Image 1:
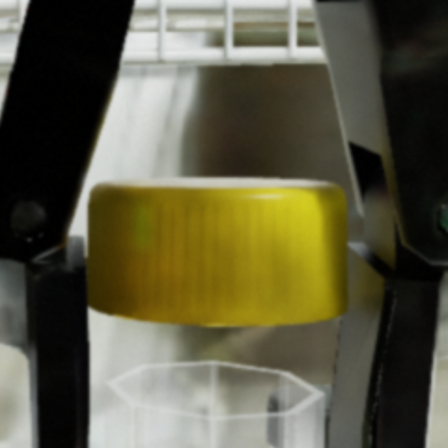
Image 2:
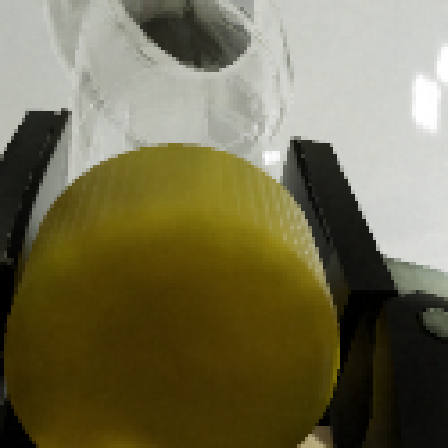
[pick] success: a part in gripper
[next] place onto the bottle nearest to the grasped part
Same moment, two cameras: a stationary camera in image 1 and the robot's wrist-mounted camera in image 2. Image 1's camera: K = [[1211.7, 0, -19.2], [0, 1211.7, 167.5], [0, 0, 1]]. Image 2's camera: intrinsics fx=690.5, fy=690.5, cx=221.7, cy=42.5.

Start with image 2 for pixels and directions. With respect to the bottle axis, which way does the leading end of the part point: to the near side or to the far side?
Far side
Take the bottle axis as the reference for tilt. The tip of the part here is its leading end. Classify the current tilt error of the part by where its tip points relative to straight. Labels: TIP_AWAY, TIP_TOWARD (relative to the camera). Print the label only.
TIP_AWAY
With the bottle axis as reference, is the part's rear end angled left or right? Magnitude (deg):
0 deg
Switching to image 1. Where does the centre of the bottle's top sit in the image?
(213, 387)
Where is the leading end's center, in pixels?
(214, 306)
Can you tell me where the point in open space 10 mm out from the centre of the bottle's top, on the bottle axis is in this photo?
(214, 315)
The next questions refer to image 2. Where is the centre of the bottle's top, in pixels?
(174, 227)
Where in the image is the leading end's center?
(175, 274)
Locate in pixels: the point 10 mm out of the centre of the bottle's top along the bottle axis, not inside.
(173, 274)
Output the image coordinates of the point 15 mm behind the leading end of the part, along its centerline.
(174, 361)
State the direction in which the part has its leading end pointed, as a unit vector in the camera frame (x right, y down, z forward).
[-0.06, -0.26, 0.96]
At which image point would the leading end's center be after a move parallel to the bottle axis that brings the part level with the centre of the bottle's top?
(175, 223)
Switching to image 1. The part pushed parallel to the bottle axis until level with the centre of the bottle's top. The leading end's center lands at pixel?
(213, 385)
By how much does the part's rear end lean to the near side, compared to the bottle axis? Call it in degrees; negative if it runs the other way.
-3
